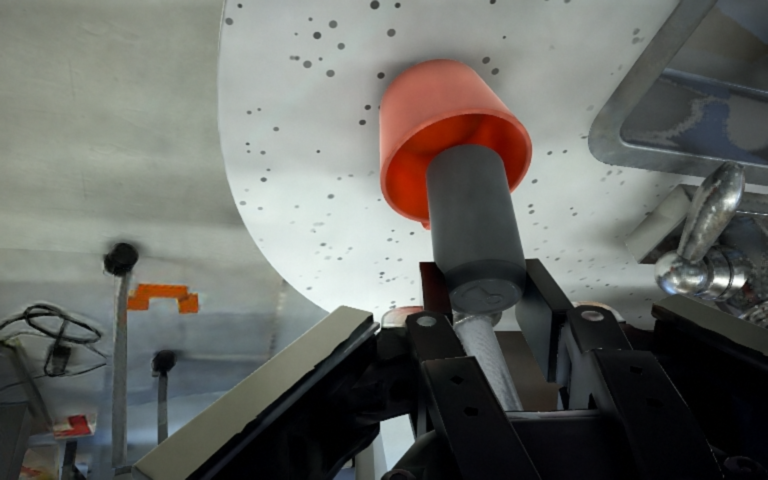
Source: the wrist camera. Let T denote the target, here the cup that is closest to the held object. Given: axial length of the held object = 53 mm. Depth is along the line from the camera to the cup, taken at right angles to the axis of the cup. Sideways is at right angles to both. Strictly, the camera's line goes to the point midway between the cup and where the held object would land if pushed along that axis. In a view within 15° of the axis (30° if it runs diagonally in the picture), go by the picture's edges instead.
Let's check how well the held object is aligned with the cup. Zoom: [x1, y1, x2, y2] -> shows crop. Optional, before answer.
[280, 0, 620, 340]
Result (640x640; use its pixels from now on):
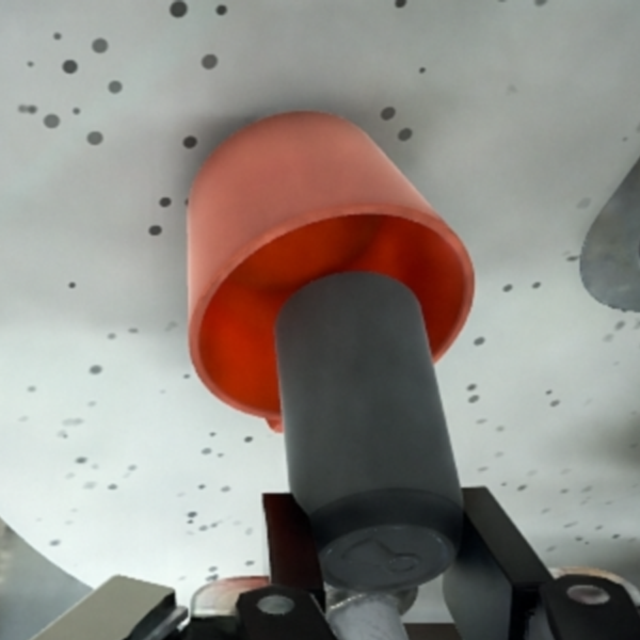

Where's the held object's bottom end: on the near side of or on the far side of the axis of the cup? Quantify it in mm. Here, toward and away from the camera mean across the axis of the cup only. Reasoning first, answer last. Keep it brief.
Leading end at (346, 318), cup at (333, 326)
Gap along the axis ≈ 3.3 mm
Pushed straight in, it lands at (341, 306)
Its miss has a component of 15.0 px to the near side
Scale that way ≈ 3.5 px/mm
Offset = 15.0 / 3.5 = 4.3 mm
Final answer: 4.3 mm to the near side

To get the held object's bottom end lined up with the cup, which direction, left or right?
Left

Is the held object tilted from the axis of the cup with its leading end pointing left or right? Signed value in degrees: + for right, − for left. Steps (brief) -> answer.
Leading end at (346, 318)
50 mm back along its center line: (381, 543)
If it were straight, that would be at (429, 533)
The difference has a component of 48.4 px left
At about 6.32 px/mm, that's 48.4 / 6.32 = 7.7 mm
Its tail end leans asin(7.7 / 50) = 9° that way, so its leading end points right
Final answer: +9

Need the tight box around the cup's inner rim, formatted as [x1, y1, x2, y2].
[199, 214, 465, 415]

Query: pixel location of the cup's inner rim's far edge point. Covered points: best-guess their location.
(363, 403)

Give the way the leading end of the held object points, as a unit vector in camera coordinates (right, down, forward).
[-0.02, -0.80, 0.59]
